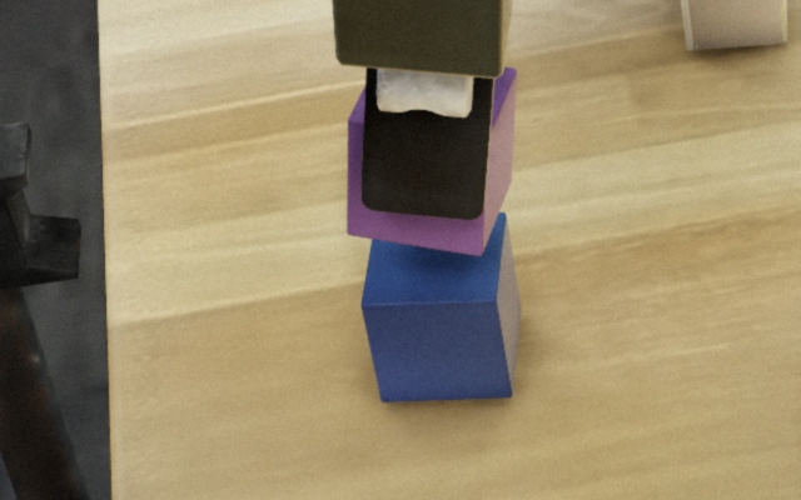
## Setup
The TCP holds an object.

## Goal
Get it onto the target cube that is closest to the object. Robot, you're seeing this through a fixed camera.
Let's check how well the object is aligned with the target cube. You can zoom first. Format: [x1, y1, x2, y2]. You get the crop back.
[320, 110, 620, 410]
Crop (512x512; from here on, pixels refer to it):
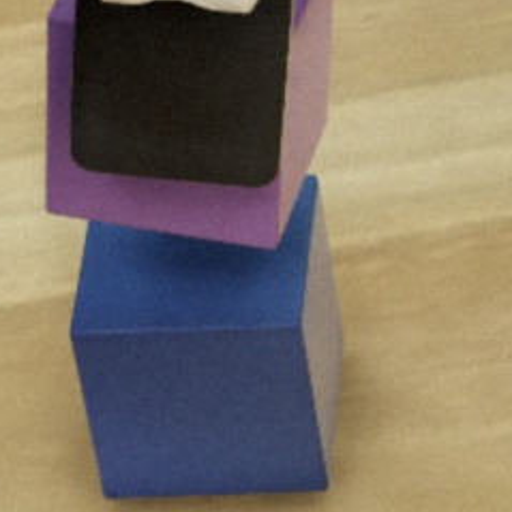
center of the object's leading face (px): (187, 169)
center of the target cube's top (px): (194, 251)
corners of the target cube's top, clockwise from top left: (92, 181), (319, 170), (301, 324), (66, 333)
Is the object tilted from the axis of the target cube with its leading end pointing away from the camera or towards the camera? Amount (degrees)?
towards, 4°
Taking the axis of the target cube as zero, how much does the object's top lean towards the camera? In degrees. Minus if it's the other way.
-4
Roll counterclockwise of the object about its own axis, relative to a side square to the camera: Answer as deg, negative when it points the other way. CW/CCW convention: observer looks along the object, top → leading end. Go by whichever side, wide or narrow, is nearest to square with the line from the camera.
-13
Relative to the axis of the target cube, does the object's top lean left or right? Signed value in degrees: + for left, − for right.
-10
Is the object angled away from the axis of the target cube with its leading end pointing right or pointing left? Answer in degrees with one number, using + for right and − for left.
-10
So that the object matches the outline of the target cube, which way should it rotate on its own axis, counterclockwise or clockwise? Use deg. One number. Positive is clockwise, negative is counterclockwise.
-8
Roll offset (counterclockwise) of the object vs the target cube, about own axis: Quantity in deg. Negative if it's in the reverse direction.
-8
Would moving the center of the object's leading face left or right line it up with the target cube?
left
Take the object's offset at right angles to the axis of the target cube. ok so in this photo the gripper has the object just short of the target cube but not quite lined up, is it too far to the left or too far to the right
too far to the right
